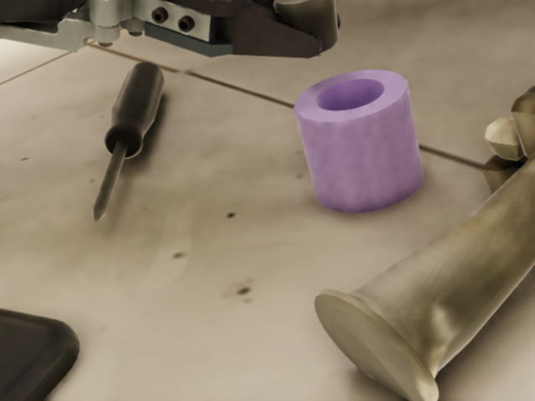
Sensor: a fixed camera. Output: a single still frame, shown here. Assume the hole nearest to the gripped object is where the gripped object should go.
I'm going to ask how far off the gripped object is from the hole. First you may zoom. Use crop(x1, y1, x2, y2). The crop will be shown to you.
crop(260, 0, 450, 190)
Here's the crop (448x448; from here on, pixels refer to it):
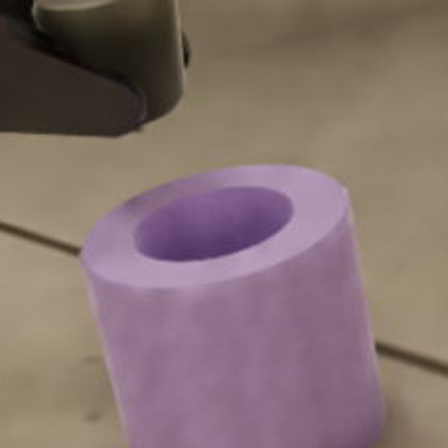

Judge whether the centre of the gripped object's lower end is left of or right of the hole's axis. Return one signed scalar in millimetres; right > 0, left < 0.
-8

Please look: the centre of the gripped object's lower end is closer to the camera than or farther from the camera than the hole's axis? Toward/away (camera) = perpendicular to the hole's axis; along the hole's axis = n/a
Farther
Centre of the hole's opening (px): (212, 223)
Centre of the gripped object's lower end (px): (128, 108)
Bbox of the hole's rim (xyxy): [132, 186, 293, 261]
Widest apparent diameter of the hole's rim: 165 px
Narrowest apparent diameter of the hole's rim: 67 px
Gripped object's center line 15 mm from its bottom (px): (106, 10)
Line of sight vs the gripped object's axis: 70°
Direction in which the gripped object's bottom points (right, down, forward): [0.24, 0.83, 0.50]
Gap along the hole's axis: 13 mm
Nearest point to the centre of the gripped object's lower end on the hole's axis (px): (193, 135)
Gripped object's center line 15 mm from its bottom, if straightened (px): (105, 10)
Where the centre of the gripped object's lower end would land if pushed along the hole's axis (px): (147, 191)
